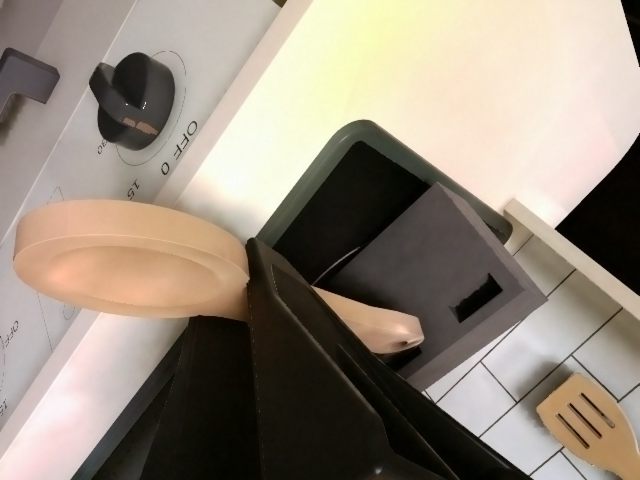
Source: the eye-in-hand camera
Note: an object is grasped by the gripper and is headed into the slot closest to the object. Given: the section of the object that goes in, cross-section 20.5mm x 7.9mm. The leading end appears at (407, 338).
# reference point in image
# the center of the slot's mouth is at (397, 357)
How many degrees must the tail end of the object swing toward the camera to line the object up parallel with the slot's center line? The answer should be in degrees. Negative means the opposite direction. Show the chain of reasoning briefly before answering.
Leading end at (407, 338)
50 mm back along its center line: (337, 318)
If it were straight, that would be at (334, 330)
The difference has a component of 1.8 px toward the camera
At about 2.43 px/mm, that's 1.8 / 2.43 = 0.7 mm
Its tail end leans asin(0.7 / 50) = 1° that way, so its leading end points away from the camera
So: -1

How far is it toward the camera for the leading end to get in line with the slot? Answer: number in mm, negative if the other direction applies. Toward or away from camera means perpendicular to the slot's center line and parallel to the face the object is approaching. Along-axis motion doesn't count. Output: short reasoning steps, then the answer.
Leading end at (407, 338), slot at (397, 357)
Gap along the axis ≈ 8.2 mm
Pushed straight in, it lands at (417, 339)
Its miss has a component of 18.9 px toward the camera
Scale that way ≈ 2.11 px/mm
Offset = 18.9 / 2.11 = 9.0 mm
So: -9.0

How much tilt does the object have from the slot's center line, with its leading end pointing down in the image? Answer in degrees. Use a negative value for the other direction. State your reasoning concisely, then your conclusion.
Leading end at (407, 338)
50 mm back along its center line: (337, 318)
If it were straight, that would be at (334, 330)
The difference has a component of 12.3 px up in the image
At about 3.06 px/mm, that's 12.3 / 3.06 = 4.0 mm
Its tail end leans asin(4.0 / 50) = 5° that way, so its leading end points down in the image
So: 5

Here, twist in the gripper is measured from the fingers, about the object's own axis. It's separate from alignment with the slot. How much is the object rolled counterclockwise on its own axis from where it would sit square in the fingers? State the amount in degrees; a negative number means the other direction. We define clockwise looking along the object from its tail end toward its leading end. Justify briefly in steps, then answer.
Across its leading end, its midline runs from (405, 329) to (410, 347)
Square in the fingers, that would run from (403, 330) to (412, 346)
So it's rolled about 15° clockwise
So: -15

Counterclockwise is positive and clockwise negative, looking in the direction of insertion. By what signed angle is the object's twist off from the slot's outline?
-15°

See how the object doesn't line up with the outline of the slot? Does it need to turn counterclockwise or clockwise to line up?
counterclockwise

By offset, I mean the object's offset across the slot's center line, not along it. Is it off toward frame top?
Yes

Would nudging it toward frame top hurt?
Yes
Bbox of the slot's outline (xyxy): [374, 334, 422, 380]
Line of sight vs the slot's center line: 30 deg
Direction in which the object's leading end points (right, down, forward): [0.60, 0.28, 0.75]
